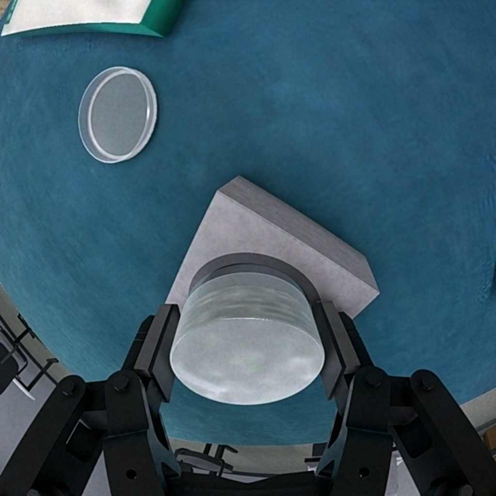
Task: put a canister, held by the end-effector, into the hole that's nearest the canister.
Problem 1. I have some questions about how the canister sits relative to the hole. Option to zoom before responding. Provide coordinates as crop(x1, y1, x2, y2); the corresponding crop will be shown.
crop(120, 200, 340, 420)
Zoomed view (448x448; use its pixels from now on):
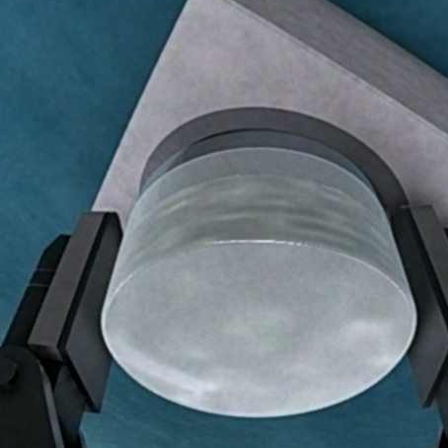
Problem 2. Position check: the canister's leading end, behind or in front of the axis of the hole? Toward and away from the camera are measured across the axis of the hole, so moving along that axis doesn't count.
in front
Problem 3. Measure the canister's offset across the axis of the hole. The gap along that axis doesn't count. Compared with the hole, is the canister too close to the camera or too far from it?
Too close
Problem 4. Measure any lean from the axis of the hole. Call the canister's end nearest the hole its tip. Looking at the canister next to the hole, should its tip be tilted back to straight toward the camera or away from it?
Its tip should be tilted back toward the camera.
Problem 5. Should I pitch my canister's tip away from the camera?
No.
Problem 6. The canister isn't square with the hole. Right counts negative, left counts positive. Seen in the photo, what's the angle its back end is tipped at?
-13°
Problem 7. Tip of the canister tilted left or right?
Left
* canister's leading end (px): (257, 237)
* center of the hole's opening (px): (270, 231)
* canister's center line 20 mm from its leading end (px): (258, 306)
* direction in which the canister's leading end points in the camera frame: [-0.01, -0.45, 0.89]
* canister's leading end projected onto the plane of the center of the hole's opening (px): (264, 216)
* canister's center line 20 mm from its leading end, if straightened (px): (235, 304)
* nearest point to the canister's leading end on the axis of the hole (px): (263, 253)
